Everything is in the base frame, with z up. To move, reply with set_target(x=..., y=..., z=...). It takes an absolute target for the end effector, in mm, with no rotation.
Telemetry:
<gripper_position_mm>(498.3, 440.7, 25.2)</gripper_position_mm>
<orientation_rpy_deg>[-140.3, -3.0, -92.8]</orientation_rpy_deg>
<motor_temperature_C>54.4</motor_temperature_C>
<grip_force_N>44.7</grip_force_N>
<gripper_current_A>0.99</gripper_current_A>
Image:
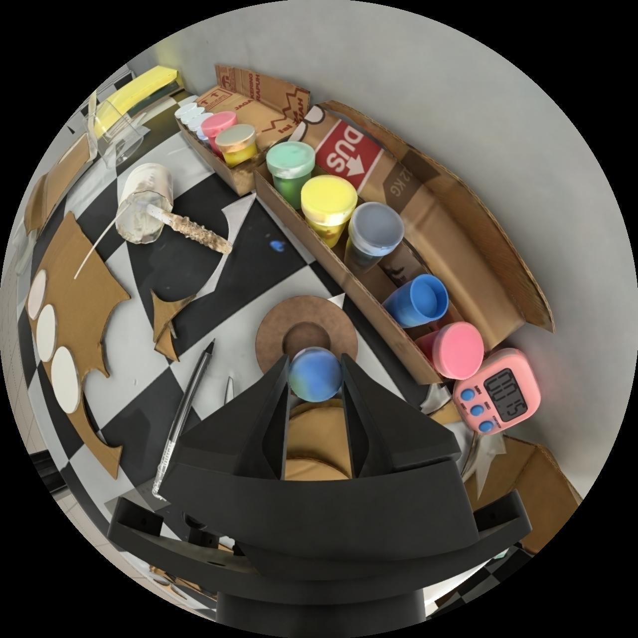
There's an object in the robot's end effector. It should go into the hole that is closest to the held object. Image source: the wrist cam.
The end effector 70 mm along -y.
set_target(x=498.3, y=370.7, z=25.2)
